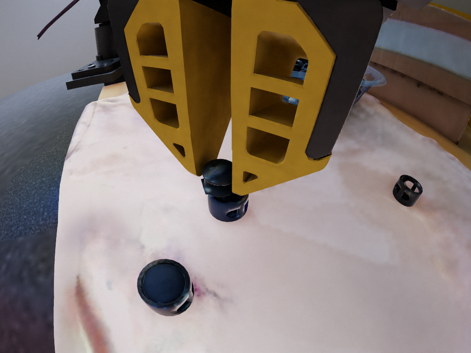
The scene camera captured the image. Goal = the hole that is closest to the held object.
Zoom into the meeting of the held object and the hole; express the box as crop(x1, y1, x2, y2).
crop(170, 130, 270, 230)
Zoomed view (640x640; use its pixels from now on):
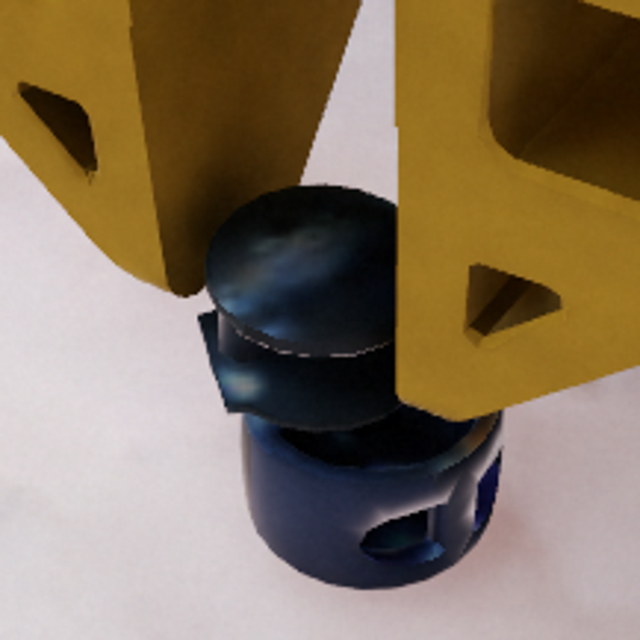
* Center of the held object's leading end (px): [318, 349]
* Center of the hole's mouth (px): [372, 387]
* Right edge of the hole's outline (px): [482, 387]
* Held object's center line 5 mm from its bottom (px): [320, 289]
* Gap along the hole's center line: 3.2 mm
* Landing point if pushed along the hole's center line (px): [319, 388]
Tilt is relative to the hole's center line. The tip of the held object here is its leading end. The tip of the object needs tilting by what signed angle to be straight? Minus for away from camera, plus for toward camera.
+4°
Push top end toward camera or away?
away
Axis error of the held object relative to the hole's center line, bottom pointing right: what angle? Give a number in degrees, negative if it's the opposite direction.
-2
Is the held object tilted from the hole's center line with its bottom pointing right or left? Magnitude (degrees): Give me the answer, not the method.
Left, 2 degrees
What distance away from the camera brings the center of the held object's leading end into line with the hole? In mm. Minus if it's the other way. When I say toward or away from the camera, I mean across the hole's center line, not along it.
0.1
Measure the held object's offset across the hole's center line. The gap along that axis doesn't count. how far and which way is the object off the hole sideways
3.3 mm left
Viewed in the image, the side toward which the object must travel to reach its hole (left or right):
Right
